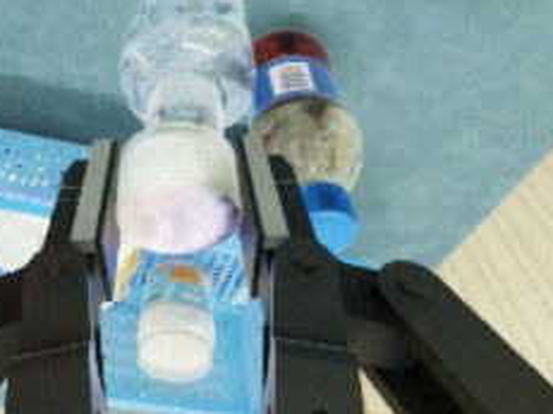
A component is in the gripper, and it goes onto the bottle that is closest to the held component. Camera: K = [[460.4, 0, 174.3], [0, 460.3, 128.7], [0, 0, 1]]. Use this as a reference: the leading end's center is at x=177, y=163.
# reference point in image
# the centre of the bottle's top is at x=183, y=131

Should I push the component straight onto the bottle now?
Not yet. Swing the component's tail end 5° left and 7° closer to the camera, pivoting on its leading end. Move the component 1 mm right and 8 mm farther from the camera. Then push it straight on.
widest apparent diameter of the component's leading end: 116 px
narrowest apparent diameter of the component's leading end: 76 px
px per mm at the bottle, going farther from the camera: 2.4
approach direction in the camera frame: [0.06, -0.60, 0.80]
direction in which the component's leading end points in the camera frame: [-0.02, -0.70, 0.71]
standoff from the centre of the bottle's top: 26 mm
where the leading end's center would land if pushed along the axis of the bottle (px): x=181, y=110
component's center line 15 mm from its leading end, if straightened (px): x=174, y=202
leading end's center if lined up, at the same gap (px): x=179, y=185
